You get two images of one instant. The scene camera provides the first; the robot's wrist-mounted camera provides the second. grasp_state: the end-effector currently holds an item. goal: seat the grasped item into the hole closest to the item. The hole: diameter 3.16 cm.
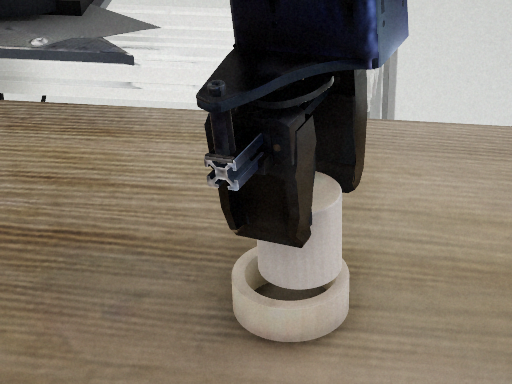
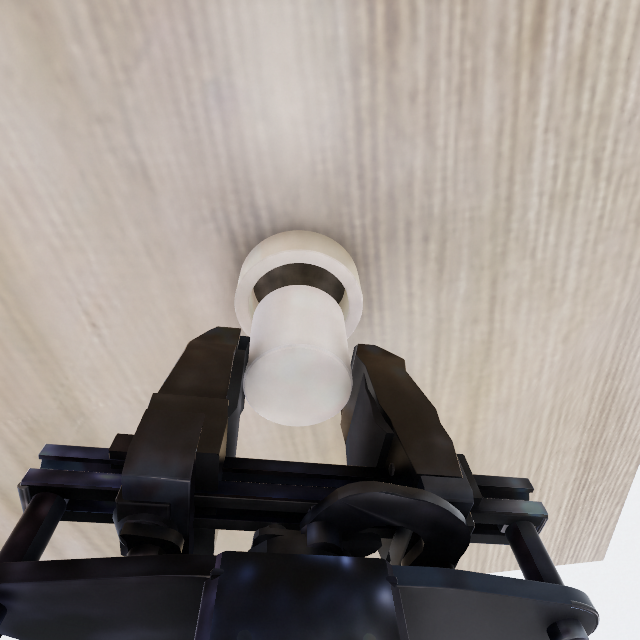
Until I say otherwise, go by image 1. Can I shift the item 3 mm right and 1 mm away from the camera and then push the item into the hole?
Not yet. That move goes the wrong way. Shift the item 3 mm left and 1 mm away from the camera. Then guide it straight in.
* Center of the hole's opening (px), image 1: (290, 271)
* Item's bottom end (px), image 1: (299, 265)
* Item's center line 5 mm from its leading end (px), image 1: (299, 253)
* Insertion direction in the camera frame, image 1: [0.02, 0.85, 0.53]
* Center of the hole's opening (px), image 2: (299, 308)
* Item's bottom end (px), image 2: (298, 324)
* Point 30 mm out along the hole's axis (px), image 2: (298, 370)
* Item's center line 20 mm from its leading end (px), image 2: (298, 364)
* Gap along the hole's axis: 4 mm
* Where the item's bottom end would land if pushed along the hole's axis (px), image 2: (298, 317)
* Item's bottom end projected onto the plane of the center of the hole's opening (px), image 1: (299, 274)
